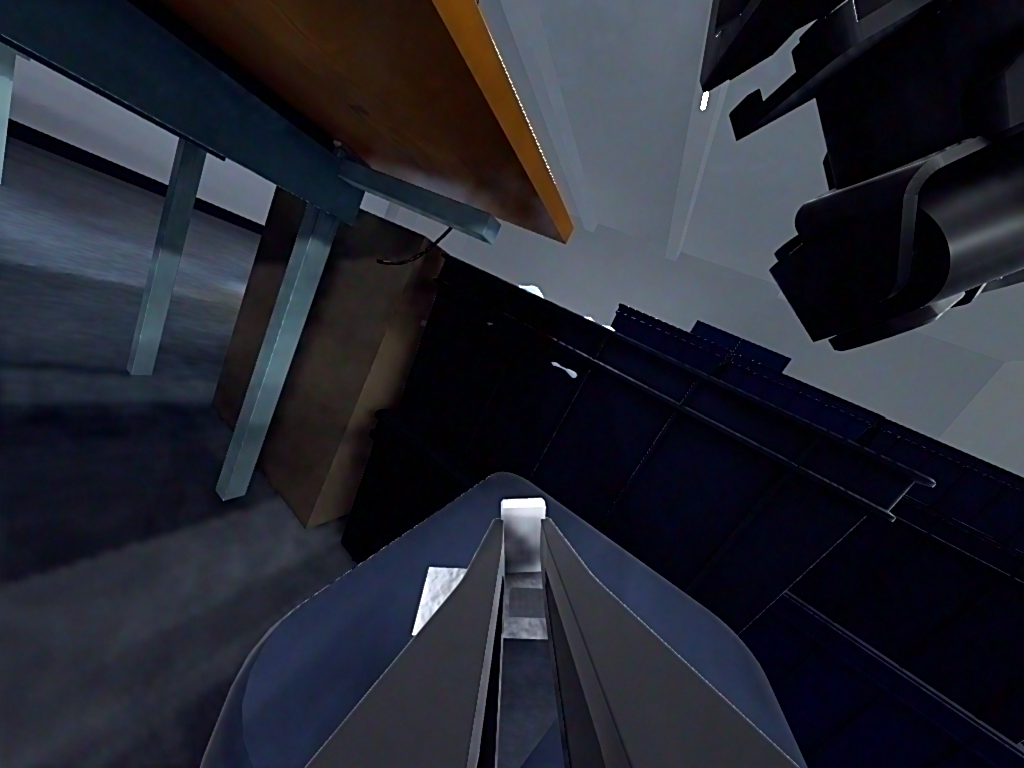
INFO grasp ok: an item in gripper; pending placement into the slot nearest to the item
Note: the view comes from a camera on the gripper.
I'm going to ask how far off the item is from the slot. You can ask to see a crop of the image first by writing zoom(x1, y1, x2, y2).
zoom(430, 470, 620, 660)
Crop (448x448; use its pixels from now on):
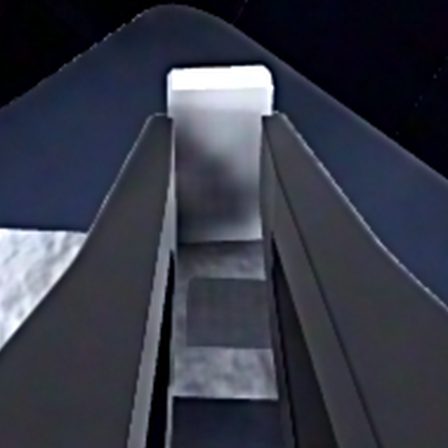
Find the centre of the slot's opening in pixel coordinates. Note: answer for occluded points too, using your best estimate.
(254, 312)
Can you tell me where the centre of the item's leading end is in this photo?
(219, 228)
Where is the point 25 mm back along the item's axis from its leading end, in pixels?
(218, 93)
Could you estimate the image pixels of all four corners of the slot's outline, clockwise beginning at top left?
(186, 276), (317, 281), (328, 351), (186, 346)
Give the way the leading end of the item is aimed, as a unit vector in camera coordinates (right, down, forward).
[0.02, 0.94, 0.34]
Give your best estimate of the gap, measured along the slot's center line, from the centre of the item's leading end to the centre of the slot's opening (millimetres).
2.6 mm
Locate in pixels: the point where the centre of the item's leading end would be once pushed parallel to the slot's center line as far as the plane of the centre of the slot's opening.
(218, 239)
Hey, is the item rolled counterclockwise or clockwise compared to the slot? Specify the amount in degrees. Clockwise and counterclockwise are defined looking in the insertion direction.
counterclockwise, 1 degree
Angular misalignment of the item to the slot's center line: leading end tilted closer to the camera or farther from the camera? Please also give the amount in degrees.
closer, 3 degrees
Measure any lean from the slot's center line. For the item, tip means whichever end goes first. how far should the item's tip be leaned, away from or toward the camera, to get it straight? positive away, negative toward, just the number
+3°
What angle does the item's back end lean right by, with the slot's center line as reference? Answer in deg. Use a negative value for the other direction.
-6
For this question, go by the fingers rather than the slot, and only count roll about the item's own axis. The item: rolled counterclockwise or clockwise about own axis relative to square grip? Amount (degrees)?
counterclockwise, 1 degree
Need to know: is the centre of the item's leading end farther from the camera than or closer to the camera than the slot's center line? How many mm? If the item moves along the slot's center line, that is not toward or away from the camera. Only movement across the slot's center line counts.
farther, 8.8 mm
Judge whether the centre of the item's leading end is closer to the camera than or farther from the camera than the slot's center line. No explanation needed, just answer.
farther
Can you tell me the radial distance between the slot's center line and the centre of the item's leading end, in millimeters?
11.0 mm
